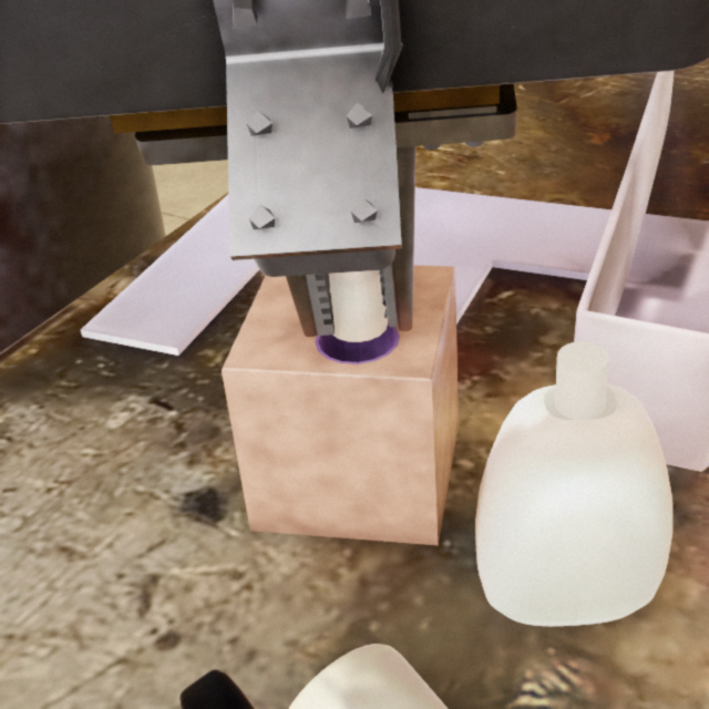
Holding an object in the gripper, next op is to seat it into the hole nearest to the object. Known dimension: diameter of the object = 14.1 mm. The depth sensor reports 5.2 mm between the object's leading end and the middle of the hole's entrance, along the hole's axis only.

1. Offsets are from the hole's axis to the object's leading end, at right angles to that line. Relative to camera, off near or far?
Near
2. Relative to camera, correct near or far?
Far
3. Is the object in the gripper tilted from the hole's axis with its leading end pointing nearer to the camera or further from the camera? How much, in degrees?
1° nearer
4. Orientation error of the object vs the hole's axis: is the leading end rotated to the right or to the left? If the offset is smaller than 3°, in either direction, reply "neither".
neither
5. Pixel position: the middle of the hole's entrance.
[357, 339]
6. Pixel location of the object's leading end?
[358, 325]
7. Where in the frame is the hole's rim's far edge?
[355, 317]
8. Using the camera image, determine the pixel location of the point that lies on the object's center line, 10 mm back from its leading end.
[355, 291]
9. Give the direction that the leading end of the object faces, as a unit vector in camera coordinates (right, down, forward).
[0.08, 0.82, 0.57]
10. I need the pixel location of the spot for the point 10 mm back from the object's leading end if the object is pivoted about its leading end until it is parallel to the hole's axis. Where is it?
[355, 291]
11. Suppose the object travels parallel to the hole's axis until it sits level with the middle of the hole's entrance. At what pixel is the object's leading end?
[359, 343]
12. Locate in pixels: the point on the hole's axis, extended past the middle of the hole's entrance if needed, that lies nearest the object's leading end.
[355, 321]
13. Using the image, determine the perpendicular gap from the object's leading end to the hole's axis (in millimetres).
2.0
